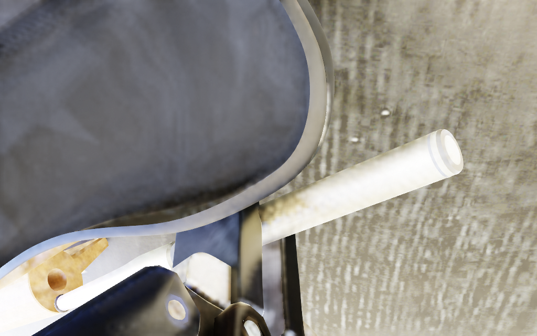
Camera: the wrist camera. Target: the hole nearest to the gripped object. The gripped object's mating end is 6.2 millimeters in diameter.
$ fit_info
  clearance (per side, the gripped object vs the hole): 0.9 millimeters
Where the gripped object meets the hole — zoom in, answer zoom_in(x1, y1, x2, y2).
zoom_in(10, 176, 170, 336)
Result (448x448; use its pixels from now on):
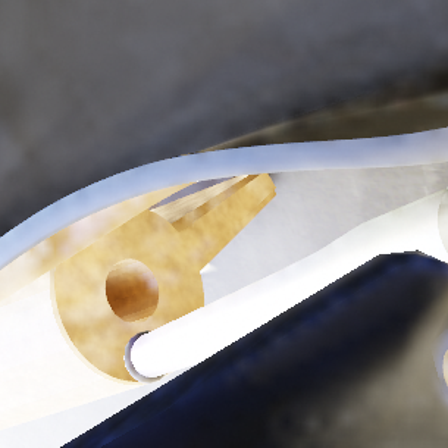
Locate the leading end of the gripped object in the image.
[146, 357]
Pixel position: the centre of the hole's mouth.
[132, 291]
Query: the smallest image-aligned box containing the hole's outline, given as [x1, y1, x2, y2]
[105, 259, 158, 323]
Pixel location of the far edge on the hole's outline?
[157, 283]
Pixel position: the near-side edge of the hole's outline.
[106, 299]
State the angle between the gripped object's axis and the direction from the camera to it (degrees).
33.0
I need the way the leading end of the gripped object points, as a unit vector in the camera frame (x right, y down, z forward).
[-0.74, 0.34, 0.58]
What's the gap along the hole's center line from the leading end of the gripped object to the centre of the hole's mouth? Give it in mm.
10 mm
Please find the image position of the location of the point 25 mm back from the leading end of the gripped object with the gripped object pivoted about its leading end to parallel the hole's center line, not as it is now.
[296, 309]
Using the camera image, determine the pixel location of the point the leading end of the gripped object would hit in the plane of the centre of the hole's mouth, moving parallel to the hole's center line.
[91, 375]
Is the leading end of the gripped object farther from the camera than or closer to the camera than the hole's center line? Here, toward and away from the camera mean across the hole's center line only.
Closer
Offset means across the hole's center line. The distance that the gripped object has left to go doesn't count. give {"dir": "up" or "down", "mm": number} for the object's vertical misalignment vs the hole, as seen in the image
{"dir": "down", "mm": 8}
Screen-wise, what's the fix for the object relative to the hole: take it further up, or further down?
Take it further up on the screen.
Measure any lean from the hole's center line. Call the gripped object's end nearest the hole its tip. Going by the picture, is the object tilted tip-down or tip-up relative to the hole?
tip-down
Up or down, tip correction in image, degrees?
Up 2.1°
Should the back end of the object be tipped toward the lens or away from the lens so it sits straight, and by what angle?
Away from the lens, 7.3°
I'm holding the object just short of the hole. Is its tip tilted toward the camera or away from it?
Away from the camera.
